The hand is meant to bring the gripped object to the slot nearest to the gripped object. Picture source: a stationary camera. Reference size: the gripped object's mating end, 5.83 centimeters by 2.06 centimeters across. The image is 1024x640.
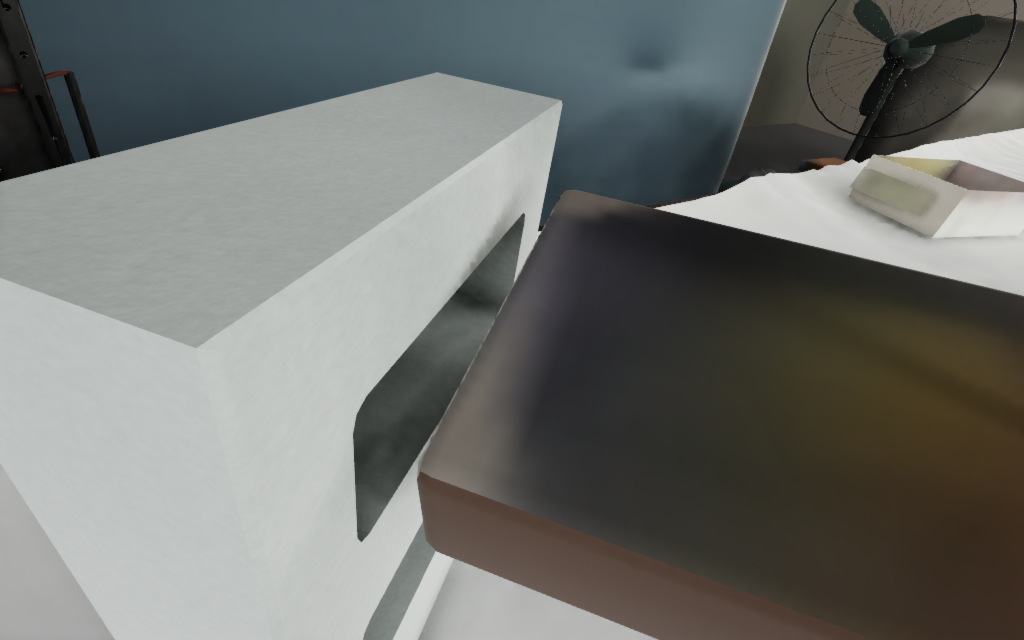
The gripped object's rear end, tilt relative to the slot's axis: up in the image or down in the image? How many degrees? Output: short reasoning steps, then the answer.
Leading end at [503, 335]
50 mm back along its center line: [864, 444]
If it were straight, that would be at [859, 447]
The difference has a component of 4.7 px up in the image
At about 7.64 px/mm, that's 4.7 / 7.64 = 0.6 mm
Its rear end leans asin(0.6 / 50) = 1° that way, so its leading end points down in the image
Answer: up, 1 degree

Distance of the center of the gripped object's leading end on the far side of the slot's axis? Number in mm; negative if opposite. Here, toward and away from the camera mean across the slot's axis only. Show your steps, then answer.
Leading end at [503, 335], slot at [461, 341]
Gap along the axis ≈ 7.6 mm
Pushed straight in, it lands at [456, 320]
Its miss has a component of 11.3 px towards the camera
Scale that way ≈ 1.67 px/mm
Offset = 11.3 / 1.67 = 6.8 mm
Answer: -6.8

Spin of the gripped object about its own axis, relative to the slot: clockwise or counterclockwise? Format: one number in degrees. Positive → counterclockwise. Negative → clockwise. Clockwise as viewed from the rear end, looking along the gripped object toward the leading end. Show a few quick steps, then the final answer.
Across its leading end, its midline runs from [414, 513] to [555, 231]
Matched to the slot, that would run from [412, 483] to [550, 257]
So it's rolled about 12° counterclockwise
Answer: 12

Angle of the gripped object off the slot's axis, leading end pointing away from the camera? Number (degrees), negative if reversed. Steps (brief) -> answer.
If it were straight, the gripped object would be seen about 80° from end-on
It's seen about 79° from end-on
Its rear end leans 80 - 79 = 1° towards the camera, so its leading end points away from the camera
Answer: 1

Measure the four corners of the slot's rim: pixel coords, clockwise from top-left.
[526, 208], [508, 310], [357, 551], [352, 413]

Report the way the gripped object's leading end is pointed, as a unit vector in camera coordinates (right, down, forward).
[-0.94, -0.28, 0.19]

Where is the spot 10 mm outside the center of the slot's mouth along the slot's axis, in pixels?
[518, 360]
